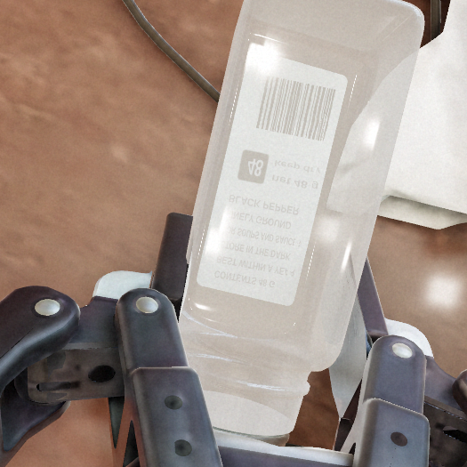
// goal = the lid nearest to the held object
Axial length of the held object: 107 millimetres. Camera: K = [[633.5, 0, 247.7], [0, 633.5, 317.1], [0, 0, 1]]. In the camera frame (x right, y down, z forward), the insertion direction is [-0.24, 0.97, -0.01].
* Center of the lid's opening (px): (210, 414)
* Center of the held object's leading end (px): (228, 411)
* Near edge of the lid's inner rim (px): (205, 427)
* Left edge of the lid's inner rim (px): (135, 396)
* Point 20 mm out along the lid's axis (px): (227, 344)
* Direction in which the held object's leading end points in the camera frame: [-0.23, 0.97, 0.09]
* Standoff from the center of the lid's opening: 2.5 mm
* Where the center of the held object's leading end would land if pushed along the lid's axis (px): (226, 420)
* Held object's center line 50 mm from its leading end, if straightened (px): (273, 232)
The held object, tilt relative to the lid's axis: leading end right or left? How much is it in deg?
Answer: 0°
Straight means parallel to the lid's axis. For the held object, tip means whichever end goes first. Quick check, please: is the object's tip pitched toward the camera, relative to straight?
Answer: No
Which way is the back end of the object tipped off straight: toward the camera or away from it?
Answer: The back end is tipped toward the camera.
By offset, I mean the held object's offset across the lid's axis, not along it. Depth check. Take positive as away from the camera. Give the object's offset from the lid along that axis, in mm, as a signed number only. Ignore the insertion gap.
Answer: -3.3
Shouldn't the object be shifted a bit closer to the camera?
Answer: No
